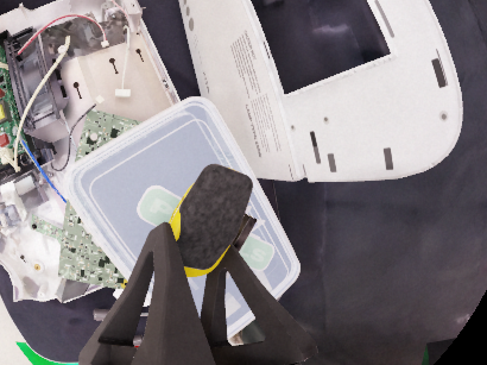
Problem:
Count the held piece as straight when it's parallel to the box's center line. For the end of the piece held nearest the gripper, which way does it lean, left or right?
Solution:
right
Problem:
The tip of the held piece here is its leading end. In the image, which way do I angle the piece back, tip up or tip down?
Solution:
Tip down
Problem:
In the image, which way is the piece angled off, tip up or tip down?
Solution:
Tip up
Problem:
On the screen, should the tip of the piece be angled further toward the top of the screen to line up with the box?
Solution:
No
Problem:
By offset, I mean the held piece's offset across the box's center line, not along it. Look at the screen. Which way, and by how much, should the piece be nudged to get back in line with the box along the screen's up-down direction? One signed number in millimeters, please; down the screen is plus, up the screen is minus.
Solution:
+21.5 mm
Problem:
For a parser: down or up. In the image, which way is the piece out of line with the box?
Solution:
up
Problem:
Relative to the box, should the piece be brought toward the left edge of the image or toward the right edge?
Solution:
It should be brought toward the right edge.
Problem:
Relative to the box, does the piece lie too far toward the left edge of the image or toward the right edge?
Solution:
It lies too far toward the left edge.
